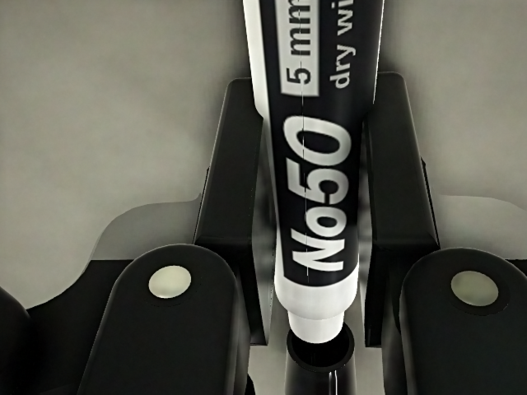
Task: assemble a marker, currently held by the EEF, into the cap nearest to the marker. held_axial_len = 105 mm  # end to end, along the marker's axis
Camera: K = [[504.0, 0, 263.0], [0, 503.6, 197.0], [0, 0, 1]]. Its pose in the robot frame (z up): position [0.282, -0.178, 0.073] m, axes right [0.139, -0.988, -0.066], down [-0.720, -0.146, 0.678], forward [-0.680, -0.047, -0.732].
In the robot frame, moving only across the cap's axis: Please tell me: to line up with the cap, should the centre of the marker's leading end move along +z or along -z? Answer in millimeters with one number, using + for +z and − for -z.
2
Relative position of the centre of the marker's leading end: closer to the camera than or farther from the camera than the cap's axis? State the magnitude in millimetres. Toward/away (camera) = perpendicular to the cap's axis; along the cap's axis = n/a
Farther, 2 mm
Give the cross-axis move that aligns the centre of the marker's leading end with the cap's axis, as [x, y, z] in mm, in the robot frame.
[0.2, -0.9, 1.5]
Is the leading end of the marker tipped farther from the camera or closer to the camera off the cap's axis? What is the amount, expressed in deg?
0°
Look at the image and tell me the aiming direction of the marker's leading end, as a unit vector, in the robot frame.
[-0.98, -0.21, 0.00]
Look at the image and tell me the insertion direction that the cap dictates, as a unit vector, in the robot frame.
[-0.98, -0.21, -0.01]
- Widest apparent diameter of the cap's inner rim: 58 px
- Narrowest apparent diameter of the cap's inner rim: 51 px
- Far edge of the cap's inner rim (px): x=320, y=316
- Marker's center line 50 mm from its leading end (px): x=314, y=139
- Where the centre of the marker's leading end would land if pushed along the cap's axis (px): x=316, y=334
